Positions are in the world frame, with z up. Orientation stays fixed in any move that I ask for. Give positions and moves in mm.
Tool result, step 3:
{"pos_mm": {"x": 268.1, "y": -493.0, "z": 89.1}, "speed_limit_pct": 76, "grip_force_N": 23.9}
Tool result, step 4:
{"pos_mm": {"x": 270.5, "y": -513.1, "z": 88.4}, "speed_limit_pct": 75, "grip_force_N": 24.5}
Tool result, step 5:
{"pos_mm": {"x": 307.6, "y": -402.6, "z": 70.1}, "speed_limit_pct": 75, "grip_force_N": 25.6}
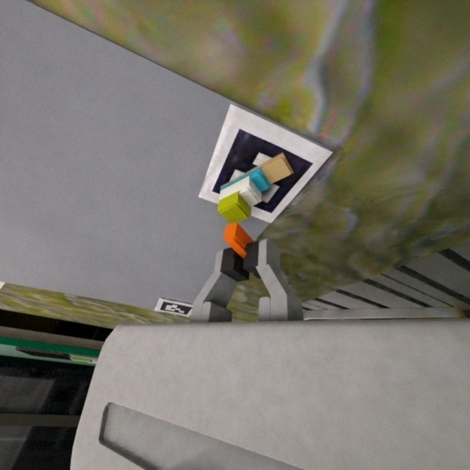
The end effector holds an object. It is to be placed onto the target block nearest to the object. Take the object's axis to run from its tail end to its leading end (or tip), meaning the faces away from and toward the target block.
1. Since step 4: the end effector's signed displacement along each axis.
{"x": 37.1, "y": 110.5, "z": -18.3}
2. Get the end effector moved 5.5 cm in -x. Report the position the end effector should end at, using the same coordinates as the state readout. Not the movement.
{"x": 252.6, "y": -402.6, "z": 70.1}
